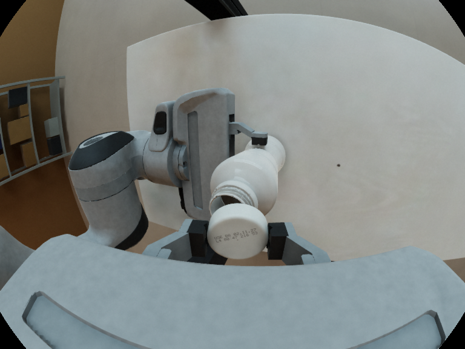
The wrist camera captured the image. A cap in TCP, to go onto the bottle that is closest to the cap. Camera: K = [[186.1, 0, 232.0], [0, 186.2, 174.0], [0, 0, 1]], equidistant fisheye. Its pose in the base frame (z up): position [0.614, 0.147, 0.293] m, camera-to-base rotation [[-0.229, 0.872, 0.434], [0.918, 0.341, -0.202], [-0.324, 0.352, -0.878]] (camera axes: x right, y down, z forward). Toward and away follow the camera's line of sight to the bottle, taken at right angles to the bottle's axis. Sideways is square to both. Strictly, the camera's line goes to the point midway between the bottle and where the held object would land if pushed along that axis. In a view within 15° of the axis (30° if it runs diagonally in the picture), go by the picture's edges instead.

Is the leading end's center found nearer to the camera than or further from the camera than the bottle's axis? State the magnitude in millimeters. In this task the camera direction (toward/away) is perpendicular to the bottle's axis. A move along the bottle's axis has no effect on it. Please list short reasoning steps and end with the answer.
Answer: Leading end at [238, 227], bottle at [227, 212]
Gap along the axis ≈ 19.2 mm
Pushed straight on, it lands at [245, 212]
Its miss has a component of 9.4 px nearer to the camera
Scale that way ≈ 1.04 px/mm
Offset = 9.4 / 1.04 = 9.0 mm
Answer: Nearer, 9.0 mm
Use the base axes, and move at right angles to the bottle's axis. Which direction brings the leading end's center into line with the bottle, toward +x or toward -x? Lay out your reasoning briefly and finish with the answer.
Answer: Move to the right ≈ -11.7 mm, along [0.18, 0.98, 0.00]
Move further from the camera ≈ 9.0 mm, along [0.98, -0.18, 0.00]
x: -11.7 × 0.18 + 9.0 × 0.98 = 6.7 mm
Answer: +x
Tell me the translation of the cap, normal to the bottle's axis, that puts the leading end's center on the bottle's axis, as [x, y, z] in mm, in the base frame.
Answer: [6.8, -13.1, 0.0]
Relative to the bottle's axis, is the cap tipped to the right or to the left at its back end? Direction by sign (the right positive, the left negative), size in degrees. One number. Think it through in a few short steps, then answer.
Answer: Leading end at [238, 227]
10 mm back along its center line: [237, 237]
If it were straight, that would be at [233, 236]
The difference has a component of 4.0 px to the right
At about 1.61 px/mm, that's 4.0 / 1.61 = 2.5 mm
Its back end leans asin(2.5 / 10) = 14° that way, so its leading end points to the left
Answer: 14
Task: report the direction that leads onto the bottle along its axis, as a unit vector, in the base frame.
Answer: [0.00, 0.00, -1.00]
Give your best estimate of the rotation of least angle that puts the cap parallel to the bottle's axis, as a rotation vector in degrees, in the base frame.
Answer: [15, 3, 0]
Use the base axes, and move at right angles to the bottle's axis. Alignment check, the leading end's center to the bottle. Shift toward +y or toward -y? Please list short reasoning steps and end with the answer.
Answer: Move to the right ≈ -11.7 mm, along [0.18, 0.98, 0.00]
Move further from the camera ≈ 9.0 mm, along [0.98, -0.18, 0.00]
y: -11.7 × 0.98 + 9.0 × -0.18 = -13.1 mm
Answer: -y
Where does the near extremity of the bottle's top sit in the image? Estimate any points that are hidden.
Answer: [236, 197]
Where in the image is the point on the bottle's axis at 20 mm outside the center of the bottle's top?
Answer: [217, 227]
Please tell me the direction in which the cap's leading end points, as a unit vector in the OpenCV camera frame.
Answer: [0.06, -0.39, 0.92]
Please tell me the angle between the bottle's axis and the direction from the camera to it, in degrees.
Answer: 39°
